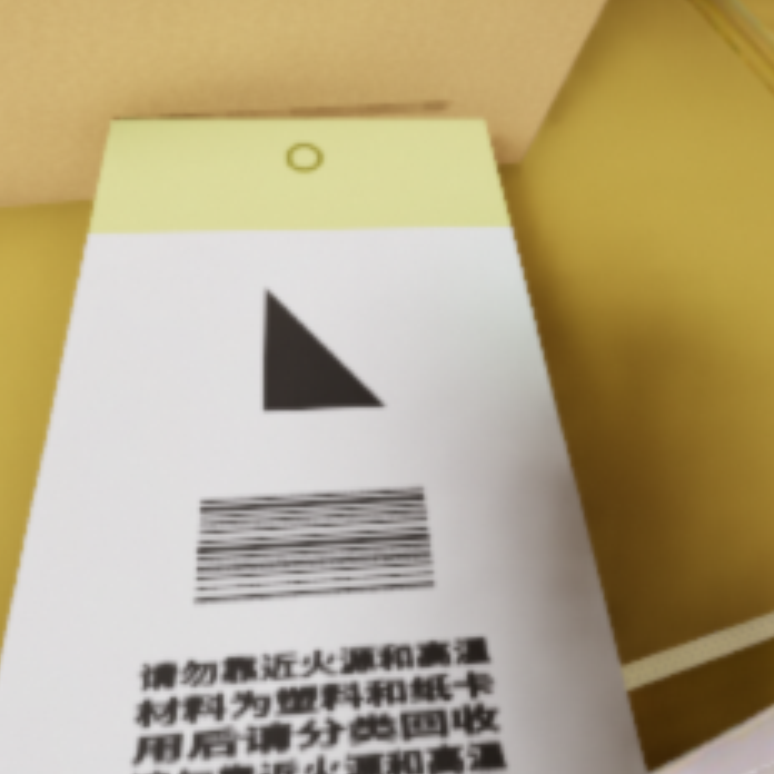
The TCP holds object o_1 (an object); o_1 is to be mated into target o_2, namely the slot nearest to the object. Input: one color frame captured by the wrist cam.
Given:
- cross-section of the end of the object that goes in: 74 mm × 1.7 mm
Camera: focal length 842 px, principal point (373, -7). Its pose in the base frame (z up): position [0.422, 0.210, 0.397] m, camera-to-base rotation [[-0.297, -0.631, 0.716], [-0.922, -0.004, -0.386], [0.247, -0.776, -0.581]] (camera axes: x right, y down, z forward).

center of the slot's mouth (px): (295, 113)
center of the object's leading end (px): (303, 120)
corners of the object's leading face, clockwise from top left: (124, 118), (472, 118), (471, 122), (125, 122)
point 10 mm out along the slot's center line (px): (306, 149)
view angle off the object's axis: 49°
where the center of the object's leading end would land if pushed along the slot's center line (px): (291, 85)

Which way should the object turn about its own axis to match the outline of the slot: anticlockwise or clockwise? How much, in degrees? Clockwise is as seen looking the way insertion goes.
9° clockwise

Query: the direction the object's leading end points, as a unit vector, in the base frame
[0.98, -0.21, 0.04]

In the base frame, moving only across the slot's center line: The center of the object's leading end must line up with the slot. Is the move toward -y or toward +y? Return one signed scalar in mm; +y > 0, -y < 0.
-3

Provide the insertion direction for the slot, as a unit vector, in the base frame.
[1.00, 0.00, 0.00]

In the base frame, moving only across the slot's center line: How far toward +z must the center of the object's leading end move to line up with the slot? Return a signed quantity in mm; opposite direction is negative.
-9

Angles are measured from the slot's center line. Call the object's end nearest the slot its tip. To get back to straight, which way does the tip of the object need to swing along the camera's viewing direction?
Toward the camera

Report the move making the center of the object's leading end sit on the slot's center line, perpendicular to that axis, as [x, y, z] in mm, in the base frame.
[0.0, -2.6, -8.8]

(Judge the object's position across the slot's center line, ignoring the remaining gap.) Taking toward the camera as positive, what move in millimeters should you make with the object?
-9 mm

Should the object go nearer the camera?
No
